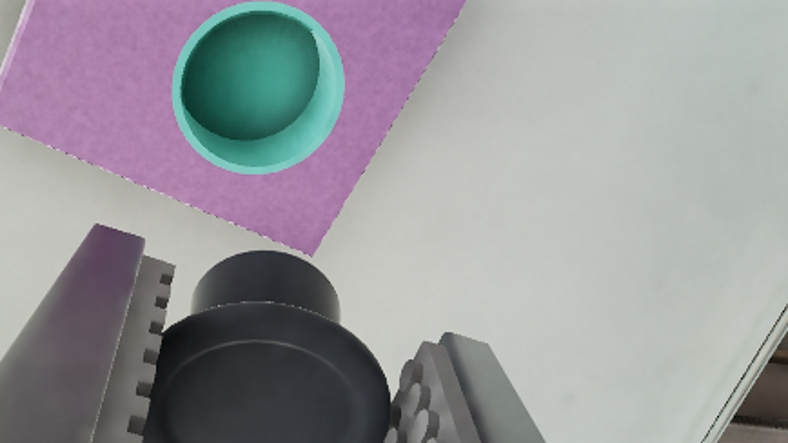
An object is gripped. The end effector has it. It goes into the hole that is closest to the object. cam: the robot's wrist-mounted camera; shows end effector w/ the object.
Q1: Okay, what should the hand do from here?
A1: Tilt the object's tail end 13° to the right, pivoting on its leading end. Move the object 9 mm to the right and 12 mm nearer to the camera. Then push it straight in.
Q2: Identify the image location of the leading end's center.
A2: [265, 311]
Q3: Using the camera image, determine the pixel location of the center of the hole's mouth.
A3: [259, 92]
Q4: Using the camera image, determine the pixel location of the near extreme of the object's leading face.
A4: [238, 251]
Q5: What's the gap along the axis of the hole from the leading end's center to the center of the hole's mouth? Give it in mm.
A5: 31 mm
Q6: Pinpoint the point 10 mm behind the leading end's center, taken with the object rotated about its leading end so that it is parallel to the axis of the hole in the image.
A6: [282, 363]
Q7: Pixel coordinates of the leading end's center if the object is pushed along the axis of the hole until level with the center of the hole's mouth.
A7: [228, 194]
